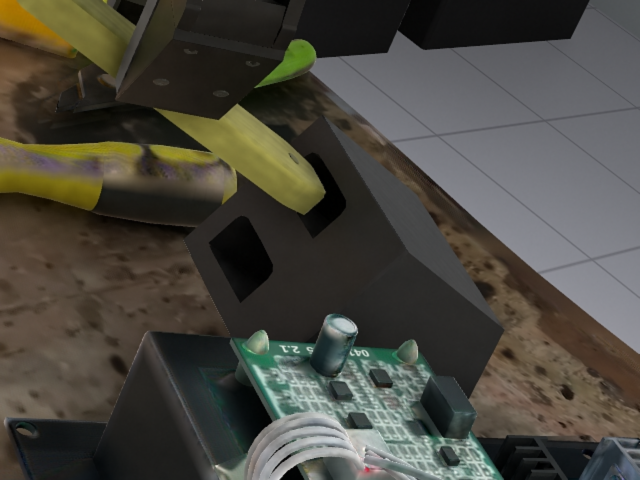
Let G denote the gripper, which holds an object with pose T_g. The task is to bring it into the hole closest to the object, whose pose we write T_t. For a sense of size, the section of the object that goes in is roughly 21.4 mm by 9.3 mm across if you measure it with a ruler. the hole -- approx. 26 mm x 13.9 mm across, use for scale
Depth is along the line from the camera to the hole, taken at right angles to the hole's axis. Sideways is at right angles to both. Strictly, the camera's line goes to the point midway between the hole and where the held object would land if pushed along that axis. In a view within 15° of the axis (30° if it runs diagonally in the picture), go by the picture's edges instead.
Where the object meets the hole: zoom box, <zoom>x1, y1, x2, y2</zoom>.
<zoom>190, 50, 420, 280</zoom>
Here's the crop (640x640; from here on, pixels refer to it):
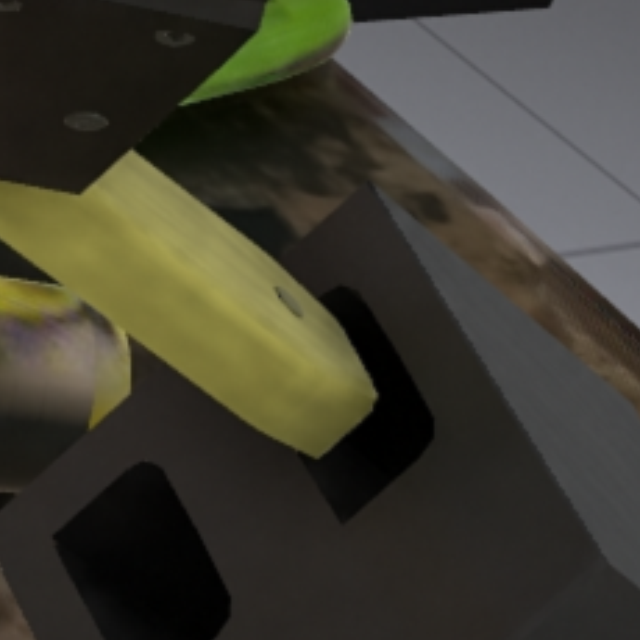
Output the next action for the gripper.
It's lined up and straight, so guide it straight in.
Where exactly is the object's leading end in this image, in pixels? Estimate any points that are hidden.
x=335, y=394
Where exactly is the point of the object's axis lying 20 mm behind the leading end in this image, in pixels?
x=205, y=297
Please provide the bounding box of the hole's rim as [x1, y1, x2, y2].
[248, 289, 434, 523]
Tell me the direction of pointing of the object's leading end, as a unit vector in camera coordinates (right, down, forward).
[0.60, 0.43, 0.67]
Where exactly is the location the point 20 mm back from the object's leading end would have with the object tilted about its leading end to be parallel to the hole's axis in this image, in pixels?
x=210, y=295
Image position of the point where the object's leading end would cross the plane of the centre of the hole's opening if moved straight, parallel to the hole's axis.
x=342, y=399
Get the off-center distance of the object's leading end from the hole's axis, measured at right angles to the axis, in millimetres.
0.2 mm
